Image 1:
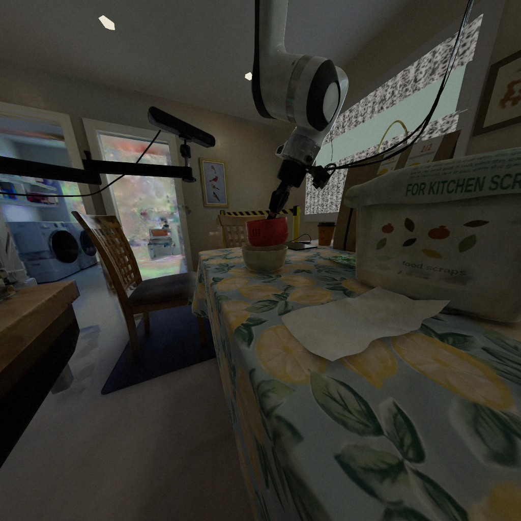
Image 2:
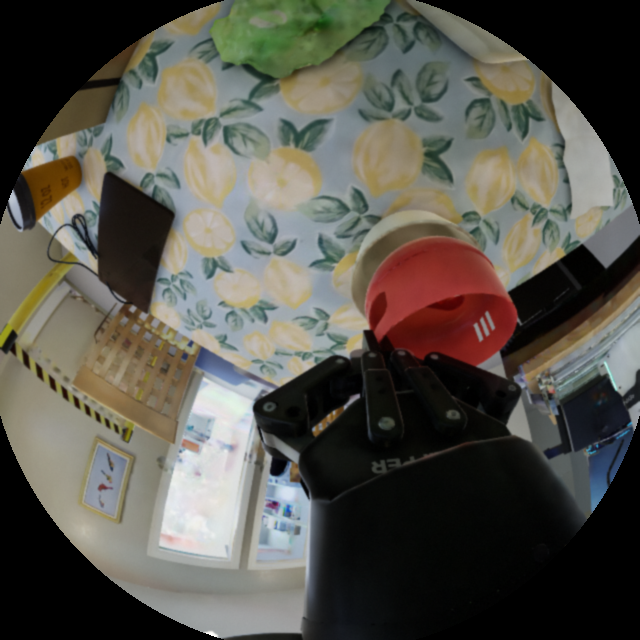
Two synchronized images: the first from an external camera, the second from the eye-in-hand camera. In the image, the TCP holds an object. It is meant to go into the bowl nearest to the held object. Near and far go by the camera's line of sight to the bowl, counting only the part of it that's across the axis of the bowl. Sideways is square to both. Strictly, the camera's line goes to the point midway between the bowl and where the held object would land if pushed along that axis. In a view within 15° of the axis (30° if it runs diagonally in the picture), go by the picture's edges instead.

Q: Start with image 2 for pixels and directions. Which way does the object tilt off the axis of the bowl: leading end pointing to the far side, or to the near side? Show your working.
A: If it were straight, the object would be seen about 42° from end-on
It's seen about 47° from end-on
Its back end leans 47 - 42 = 5° to the far side, so its leading end points to the near side
Final answer: near side

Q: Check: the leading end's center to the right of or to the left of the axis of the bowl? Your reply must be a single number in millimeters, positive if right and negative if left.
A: 5.4

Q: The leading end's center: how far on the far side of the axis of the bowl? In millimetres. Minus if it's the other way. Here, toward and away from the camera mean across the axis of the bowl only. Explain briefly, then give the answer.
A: Image 2: leading end at (426, 284), bowl at (421, 287)
Image 1: leading end at (268, 243), bowl at (263, 247)
Let g be the gap along the axis, d the offset away from image 2's camera, and s the offset to the right in image 2
s ≈ 5.4 mm
In image 2 it looks -0.9 mm out along the axis: 0.67 g + 0.74 d - 0.01 s = -0.9
In image 1 it looks 11.7 mm out along the axis: 0.99 g - 0.04 d - 0.16 s = 11.7
Solving: g = 12.2 mm, d = -12.2 mm
Final answer: -12.2
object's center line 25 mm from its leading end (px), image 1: (267, 234)
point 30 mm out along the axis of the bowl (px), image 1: (263, 237)
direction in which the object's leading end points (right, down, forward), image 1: [0.11, 0.96, 0.27]
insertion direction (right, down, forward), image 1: [0.03, 0.97, 0.25]
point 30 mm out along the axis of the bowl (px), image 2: (429, 308)
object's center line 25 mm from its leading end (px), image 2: (434, 304)
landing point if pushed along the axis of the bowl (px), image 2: (423, 276)
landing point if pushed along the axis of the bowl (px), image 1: (268, 247)

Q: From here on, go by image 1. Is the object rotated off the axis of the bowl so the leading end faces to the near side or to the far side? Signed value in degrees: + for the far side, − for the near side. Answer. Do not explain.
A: 2

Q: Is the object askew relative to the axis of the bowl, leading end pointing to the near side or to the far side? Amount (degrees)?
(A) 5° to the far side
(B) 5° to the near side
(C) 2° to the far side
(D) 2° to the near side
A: C

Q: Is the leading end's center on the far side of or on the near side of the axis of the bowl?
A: near side
